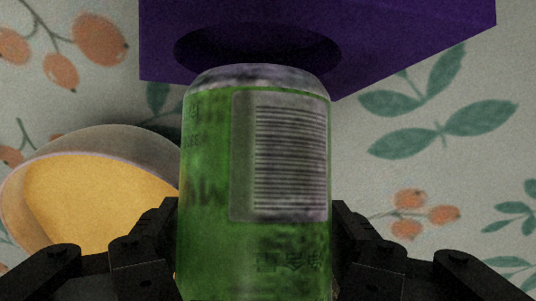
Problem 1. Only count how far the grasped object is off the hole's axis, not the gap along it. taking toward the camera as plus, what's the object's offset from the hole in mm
-15 mm
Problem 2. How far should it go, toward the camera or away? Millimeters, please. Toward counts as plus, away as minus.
+15 mm
